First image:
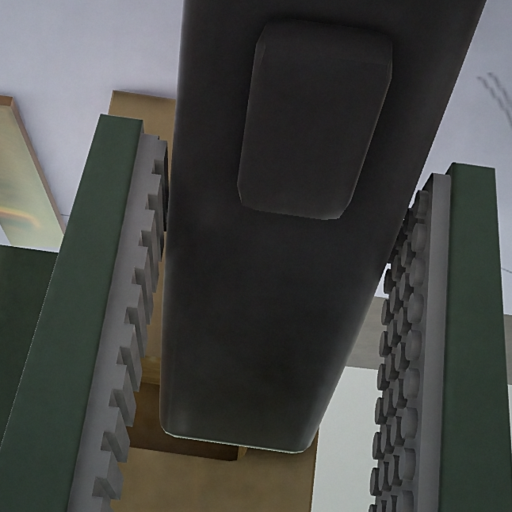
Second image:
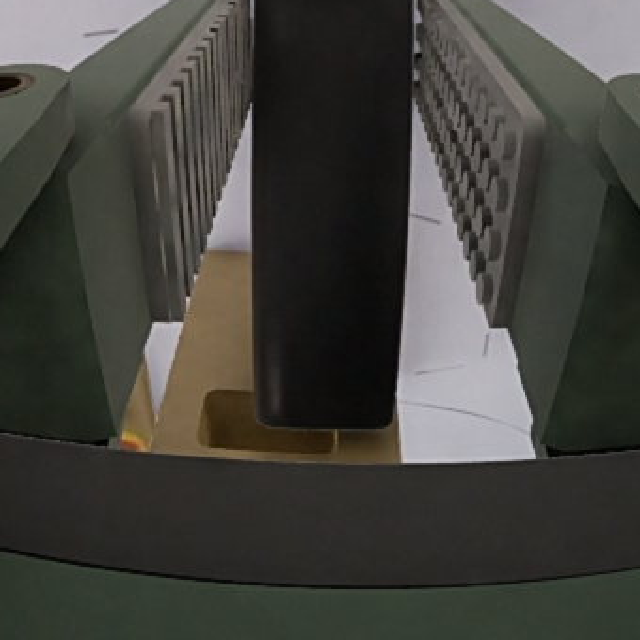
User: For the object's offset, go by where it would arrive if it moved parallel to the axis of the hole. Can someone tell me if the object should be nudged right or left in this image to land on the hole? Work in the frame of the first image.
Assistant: It should be nudged left.
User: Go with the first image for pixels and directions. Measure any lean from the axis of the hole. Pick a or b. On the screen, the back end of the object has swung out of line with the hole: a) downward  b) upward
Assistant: b
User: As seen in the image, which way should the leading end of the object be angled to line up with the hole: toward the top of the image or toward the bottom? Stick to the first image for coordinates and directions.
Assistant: top
